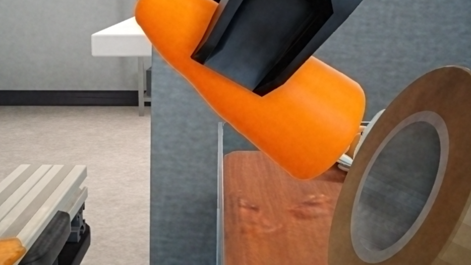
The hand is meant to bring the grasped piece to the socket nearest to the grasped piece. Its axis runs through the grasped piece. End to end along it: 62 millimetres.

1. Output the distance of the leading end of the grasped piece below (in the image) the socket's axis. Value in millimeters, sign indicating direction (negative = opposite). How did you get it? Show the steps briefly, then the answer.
Leading end at (327, 131), socket at (395, 184)
Gap along the axis ≈ 20.1 mm
Pushed straight in, it lands at (391, 162)
Its miss has a component of 18.4 px toward the top of the picture
Scale that way ≈ 3.73 px/mm
Offset = 18.4 / 3.73 = 4.9 mm
So: -4.9
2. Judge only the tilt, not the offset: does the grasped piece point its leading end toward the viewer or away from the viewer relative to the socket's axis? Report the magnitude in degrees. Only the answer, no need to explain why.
Away, 10°
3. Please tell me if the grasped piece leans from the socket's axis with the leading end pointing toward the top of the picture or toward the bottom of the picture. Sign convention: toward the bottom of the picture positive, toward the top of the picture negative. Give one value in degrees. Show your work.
Leading end at (327, 131)
50 mm back along its center line: (175, 32)
If it were straight, that would be at (160, 51)
The difference has a component of 22.8 px toward the top of the picture
At about 3.89 px/mm, that's 22.8 / 3.89 = 5.9 mm
Its rear end leans asin(5.9 / 50) = 7° that way, so its leading end points toward the bottom of the picture
So: 7
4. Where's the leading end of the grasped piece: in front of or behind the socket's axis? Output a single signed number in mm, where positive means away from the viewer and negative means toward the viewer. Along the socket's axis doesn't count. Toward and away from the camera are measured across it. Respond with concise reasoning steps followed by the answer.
Leading end at (327, 131), socket at (395, 184)
Gap along the axis ≈ 20.1 mm
Pushed straight in, it lands at (391, 162)
Its miss has a component of 12.6 px away from the viewer
Scale that way ≈ 1.62 px/mm
Offset = 12.6 / 1.62 = 7.8 mm
So: 7.8
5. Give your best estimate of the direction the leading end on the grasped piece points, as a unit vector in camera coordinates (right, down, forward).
[0.82, 0.51, 0.26]
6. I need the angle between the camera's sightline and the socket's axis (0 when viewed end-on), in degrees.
65°
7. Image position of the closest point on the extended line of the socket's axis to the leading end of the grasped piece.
(327, 152)
